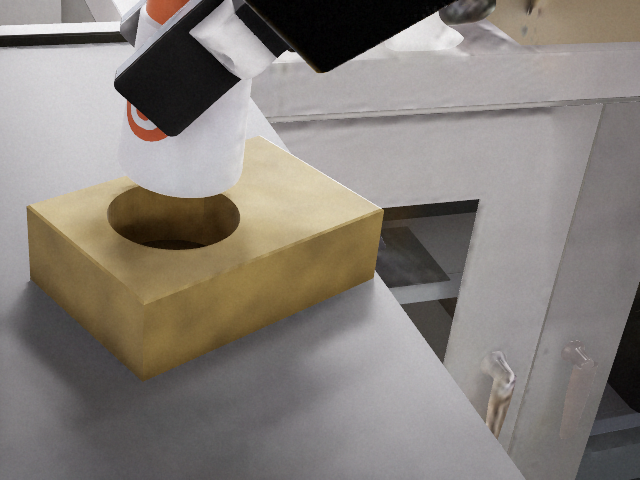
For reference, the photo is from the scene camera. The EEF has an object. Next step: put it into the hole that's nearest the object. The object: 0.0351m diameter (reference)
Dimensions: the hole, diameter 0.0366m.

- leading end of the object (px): (179, 169)
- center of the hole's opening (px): (174, 214)
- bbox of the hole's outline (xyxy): [106, 182, 239, 249]
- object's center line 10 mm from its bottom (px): (183, 138)
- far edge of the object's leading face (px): (180, 141)
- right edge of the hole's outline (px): (240, 216)
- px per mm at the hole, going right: 3.6
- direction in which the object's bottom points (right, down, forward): [-0.19, 0.83, 0.52]

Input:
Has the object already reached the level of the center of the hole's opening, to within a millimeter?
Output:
no
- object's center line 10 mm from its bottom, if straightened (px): (180, 137)
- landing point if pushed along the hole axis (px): (178, 192)

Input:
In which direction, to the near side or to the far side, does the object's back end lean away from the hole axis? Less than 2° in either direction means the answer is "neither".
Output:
neither

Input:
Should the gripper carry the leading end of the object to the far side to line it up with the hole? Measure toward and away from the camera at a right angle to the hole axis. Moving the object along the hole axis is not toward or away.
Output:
no

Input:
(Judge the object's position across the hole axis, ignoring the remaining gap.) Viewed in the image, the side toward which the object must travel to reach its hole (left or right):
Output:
Left

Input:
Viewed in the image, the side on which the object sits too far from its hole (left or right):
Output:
Right

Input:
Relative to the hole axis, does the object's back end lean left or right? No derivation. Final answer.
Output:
right

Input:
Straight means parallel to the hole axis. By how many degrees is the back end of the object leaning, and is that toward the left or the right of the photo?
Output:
5°, toward the right.
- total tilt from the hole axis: 5°
